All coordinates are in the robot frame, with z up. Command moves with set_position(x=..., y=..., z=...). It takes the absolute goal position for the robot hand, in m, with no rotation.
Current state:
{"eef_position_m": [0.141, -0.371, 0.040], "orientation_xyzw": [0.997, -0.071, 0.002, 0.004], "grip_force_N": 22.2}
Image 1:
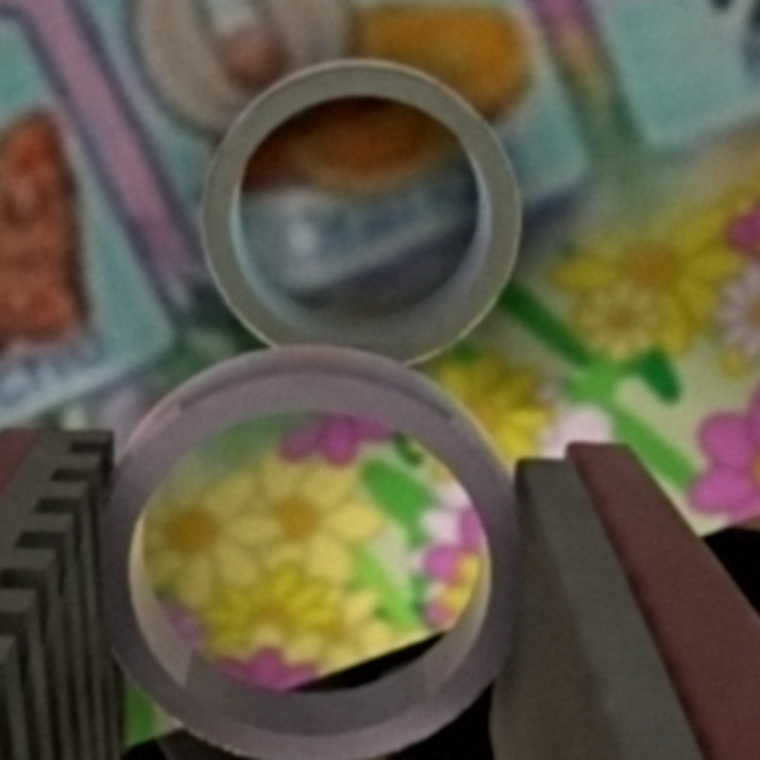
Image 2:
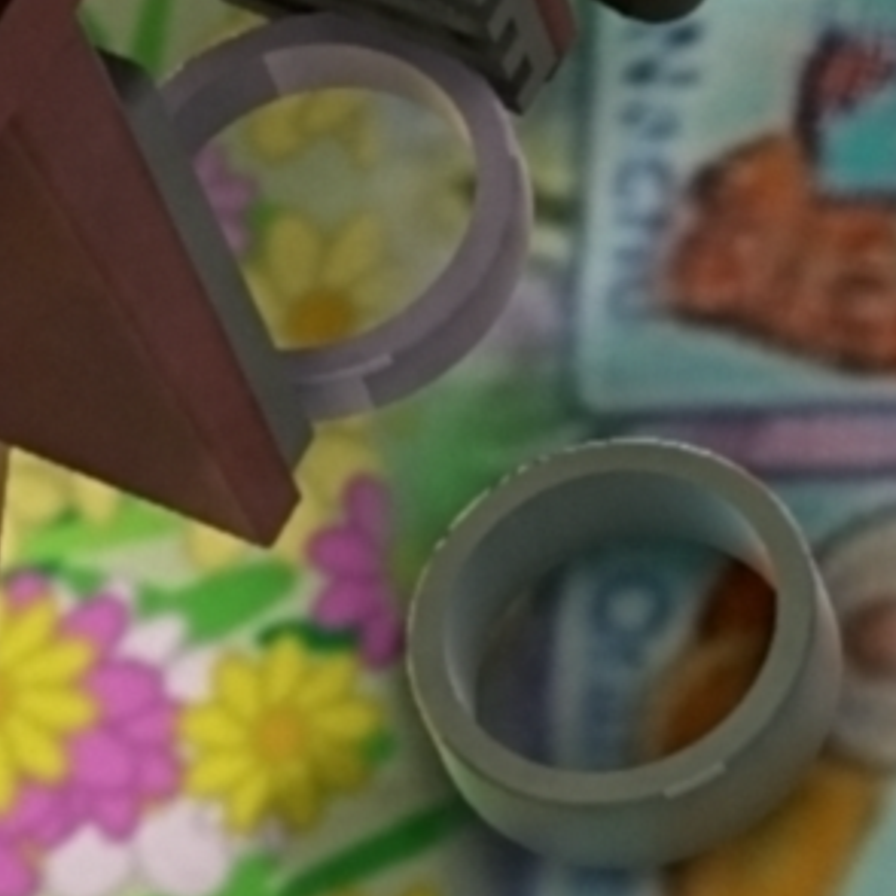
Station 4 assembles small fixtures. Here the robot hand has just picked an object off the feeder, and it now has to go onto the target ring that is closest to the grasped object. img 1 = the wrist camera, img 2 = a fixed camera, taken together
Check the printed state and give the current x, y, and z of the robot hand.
[0.141, -0.371, 0.040]
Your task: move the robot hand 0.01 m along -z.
set_position(x=0.141, y=-0.371, z=0.030)
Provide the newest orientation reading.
[0.997, -0.071, 0.002, 0.004]
